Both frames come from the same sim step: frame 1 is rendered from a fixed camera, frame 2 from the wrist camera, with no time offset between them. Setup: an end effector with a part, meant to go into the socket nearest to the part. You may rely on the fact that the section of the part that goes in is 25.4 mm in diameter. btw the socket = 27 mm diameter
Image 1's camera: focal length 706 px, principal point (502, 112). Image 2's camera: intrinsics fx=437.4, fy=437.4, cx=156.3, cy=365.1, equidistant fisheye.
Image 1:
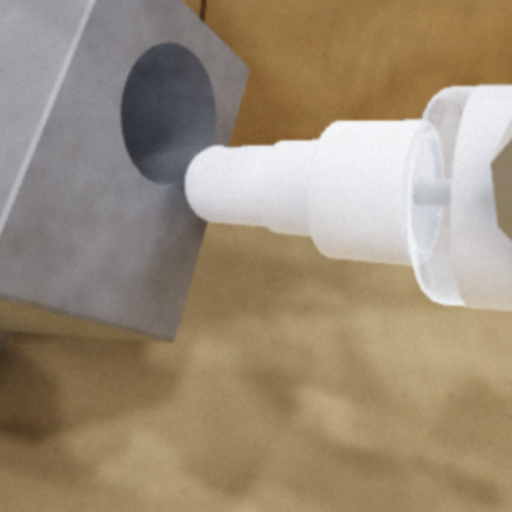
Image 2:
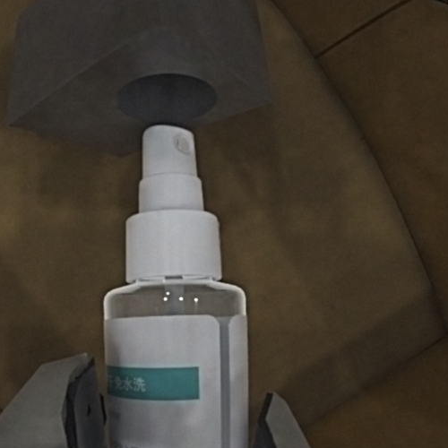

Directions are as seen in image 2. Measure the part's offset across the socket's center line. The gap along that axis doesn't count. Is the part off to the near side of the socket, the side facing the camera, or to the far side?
far
